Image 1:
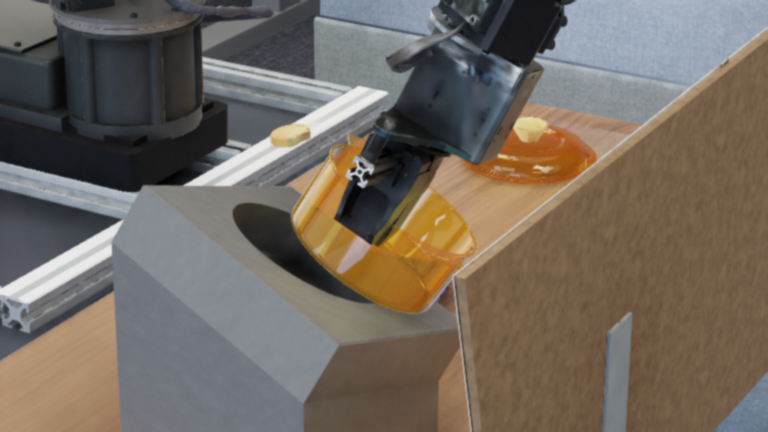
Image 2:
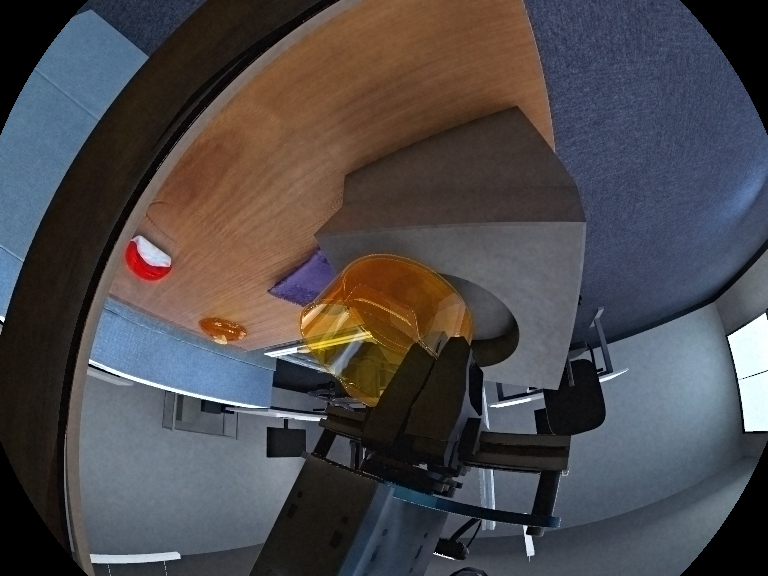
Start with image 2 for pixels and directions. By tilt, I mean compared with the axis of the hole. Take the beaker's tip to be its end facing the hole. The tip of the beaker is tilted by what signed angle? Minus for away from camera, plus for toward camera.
-4.4°
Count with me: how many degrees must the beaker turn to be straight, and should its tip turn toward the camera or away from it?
4.4 degrees, toward the camera.
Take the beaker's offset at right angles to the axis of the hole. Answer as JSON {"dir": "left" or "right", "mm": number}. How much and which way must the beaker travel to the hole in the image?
{"dir": "right", "mm": 26}
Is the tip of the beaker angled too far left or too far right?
Too far right
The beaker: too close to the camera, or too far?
Too close
